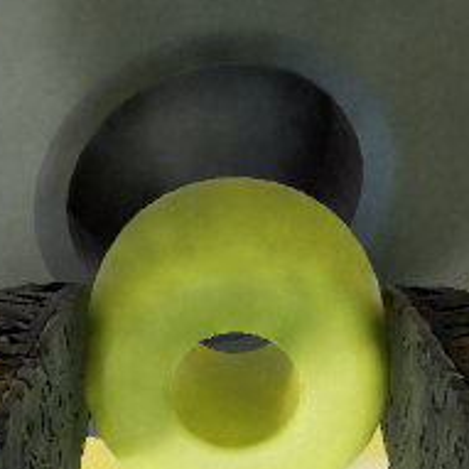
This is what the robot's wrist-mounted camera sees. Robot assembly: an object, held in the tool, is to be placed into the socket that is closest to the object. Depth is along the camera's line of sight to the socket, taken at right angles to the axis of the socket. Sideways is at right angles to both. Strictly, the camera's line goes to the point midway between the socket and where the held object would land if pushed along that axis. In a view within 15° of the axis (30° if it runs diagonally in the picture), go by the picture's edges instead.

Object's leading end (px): (234, 298)
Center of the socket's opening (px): (216, 197)
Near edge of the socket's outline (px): (166, 75)
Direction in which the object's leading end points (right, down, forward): [0.06, -0.46, 0.88]
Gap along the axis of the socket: 8.2 mm
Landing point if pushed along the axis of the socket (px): (216, 252)
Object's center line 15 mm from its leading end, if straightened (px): (272, 393)
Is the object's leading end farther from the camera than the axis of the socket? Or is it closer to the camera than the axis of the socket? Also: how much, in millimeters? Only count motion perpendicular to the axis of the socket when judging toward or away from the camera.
Farther, 6.3 mm
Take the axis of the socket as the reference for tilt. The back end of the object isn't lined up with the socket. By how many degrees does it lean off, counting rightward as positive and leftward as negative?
-9°
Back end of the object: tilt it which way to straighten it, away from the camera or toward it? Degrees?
Away from the camera, 14°
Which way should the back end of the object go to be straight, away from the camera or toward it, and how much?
Away from the camera, 14 degrees.
